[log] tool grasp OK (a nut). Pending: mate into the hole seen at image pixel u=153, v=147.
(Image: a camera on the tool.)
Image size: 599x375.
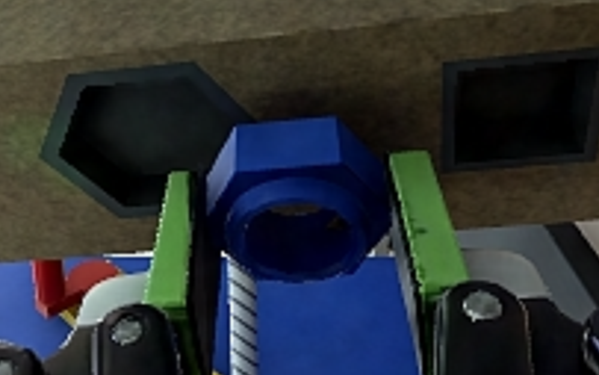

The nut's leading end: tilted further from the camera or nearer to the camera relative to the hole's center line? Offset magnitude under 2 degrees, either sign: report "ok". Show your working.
Leading end at (294, 178)
10 mm back along its center line: (296, 217)
If it were straight, that would be at (296, 218)
The difference has a component of 0.4 px nearer to the camera
At about 3.28 px/mm, that's 0.4 / 3.28 = 0.1 mm
Its tail end leans asin(0.1 / 10) = 1° that way, so its leading end points further from the camera
So: ok
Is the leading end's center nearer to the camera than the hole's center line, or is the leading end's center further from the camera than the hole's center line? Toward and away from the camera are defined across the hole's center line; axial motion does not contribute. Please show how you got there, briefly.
Leading end at (294, 178), hole at (153, 147)
Gap along the axis ≈ 10.8 mm
Pushed straight in, it lands at (291, 140)
Its miss has a component of 11.9 px nearer to the camera
Scale that way ≈ 3.15 px/mm
Offset = 11.9 / 3.15 = 3.8 mm
So: Nearer
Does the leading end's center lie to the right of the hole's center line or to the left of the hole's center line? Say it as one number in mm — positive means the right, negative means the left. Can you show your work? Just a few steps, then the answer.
Leading end at (294, 178), hole at (153, 147)
Gap along the axis ≈ 10.8 mm
Pushed straight in, it lands at (291, 140)
Its miss has a component of 137.9 px to the right
Scale that way ≈ 4.51 px/mm
Offset = 137.9 / 4.51 = 30.6 mm
So: 30.6
